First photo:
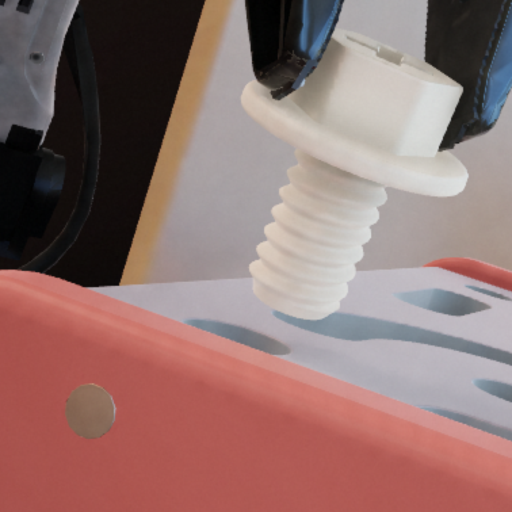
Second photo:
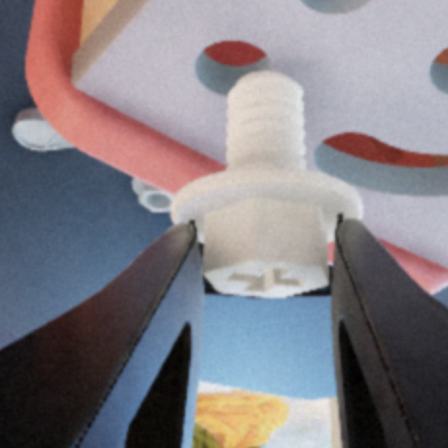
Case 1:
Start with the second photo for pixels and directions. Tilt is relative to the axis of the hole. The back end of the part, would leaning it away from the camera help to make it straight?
No
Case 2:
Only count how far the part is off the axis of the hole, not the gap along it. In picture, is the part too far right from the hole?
Yes
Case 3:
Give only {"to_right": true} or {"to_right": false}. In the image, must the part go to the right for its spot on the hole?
{"to_right": false}
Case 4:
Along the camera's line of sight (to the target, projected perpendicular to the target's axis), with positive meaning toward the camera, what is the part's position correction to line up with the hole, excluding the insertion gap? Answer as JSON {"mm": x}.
{"mm": -2.1}
